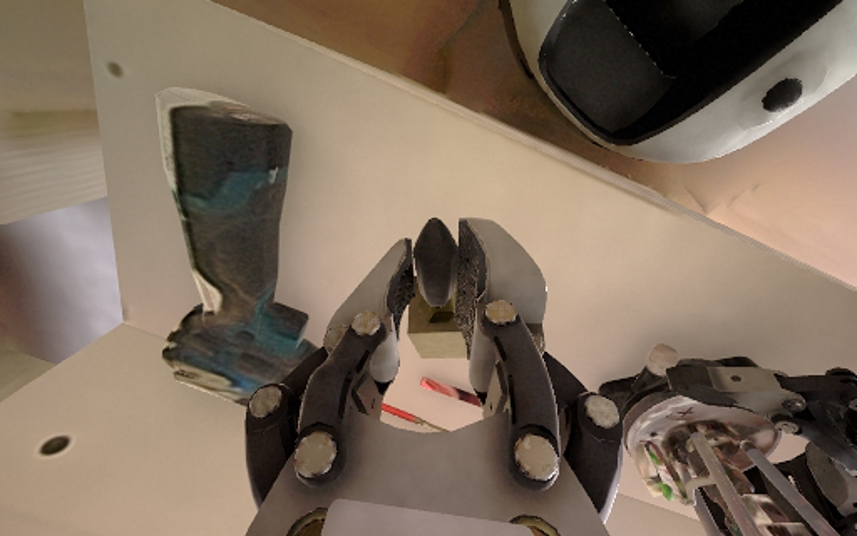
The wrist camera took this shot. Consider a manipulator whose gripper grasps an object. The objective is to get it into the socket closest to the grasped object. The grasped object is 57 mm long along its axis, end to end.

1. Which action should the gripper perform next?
Swing the object's rear end 8° to the left and 8° nearer to the camera, pivoting on its leading end. Then guide it straight in.

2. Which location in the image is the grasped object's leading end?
x=437, y=304

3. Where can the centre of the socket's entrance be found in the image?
x=438, y=305

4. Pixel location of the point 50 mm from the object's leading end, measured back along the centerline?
x=435, y=233

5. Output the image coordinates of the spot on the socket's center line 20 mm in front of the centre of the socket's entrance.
x=433, y=287

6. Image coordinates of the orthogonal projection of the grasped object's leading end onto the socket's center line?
x=437, y=303

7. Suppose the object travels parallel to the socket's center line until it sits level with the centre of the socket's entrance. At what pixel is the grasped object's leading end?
x=438, y=306

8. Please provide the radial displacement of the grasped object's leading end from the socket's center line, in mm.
1 mm
